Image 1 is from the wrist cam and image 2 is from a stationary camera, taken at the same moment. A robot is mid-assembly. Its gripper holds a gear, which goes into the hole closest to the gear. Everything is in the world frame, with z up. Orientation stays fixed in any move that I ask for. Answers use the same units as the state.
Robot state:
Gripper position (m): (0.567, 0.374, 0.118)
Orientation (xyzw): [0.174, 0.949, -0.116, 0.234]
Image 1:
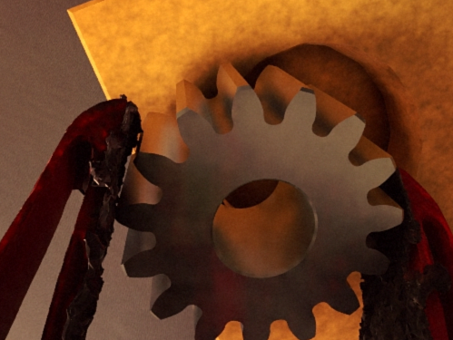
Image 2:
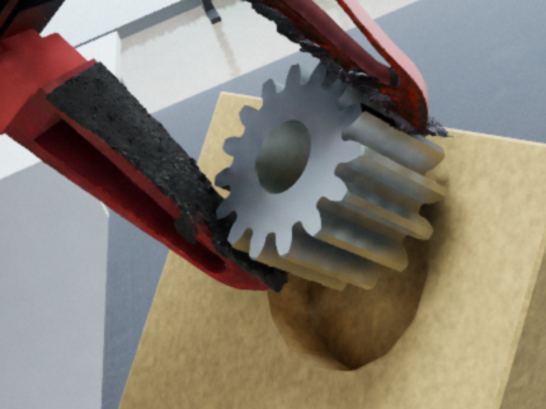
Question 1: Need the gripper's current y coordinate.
0.374
